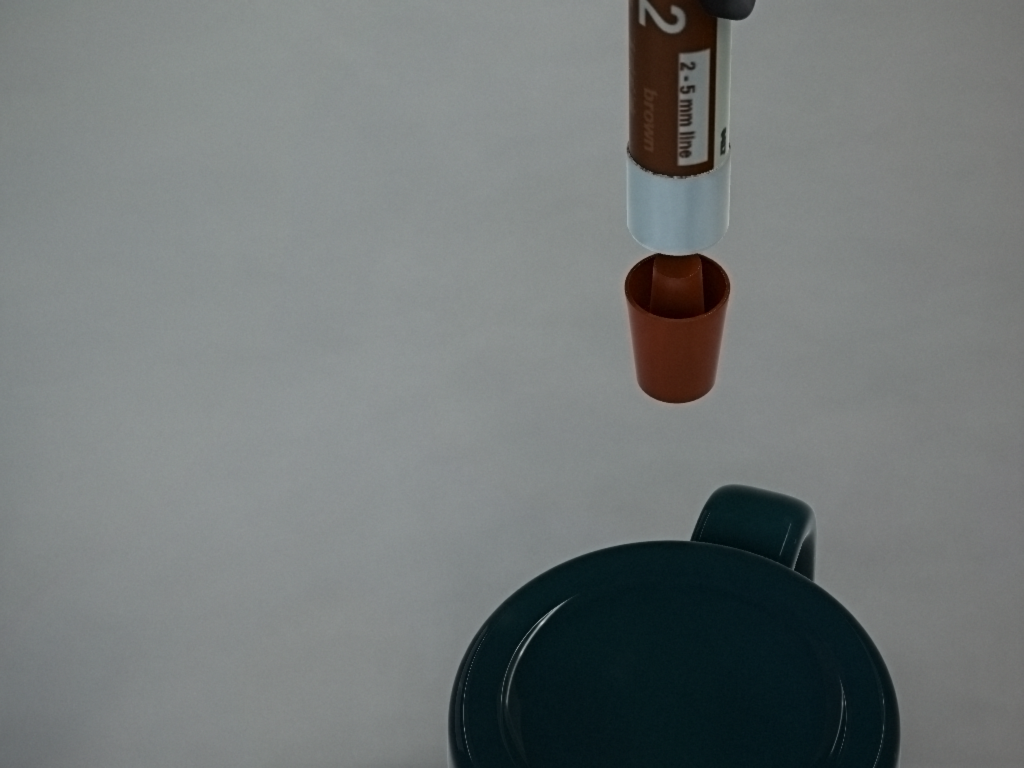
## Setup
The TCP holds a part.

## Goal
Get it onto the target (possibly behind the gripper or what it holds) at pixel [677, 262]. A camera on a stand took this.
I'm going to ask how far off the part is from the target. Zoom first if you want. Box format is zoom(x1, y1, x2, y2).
zoom(560, 90, 820, 350)
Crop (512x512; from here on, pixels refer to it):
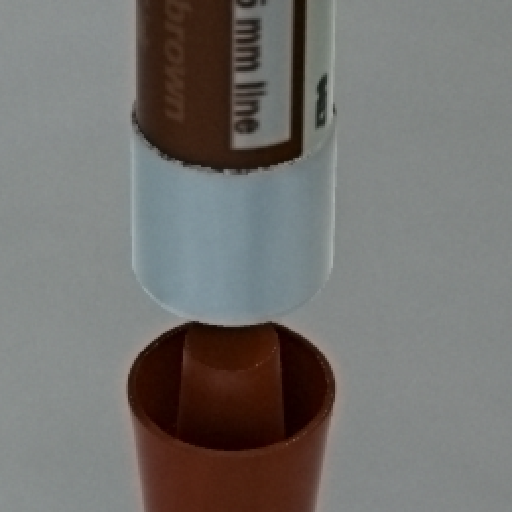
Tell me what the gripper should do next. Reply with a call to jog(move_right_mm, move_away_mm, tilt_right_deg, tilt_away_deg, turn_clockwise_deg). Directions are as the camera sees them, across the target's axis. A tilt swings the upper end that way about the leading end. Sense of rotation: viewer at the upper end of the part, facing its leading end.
jog(0.1, -0.1, 0, -5, 0)
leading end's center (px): (231, 269)
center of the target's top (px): (231, 339)
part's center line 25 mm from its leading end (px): (236, 33)
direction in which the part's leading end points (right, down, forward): [0.03, 0.76, 0.65]
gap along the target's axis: 8.2 mm
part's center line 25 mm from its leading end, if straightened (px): (235, 47)
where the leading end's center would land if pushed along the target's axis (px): (230, 338)
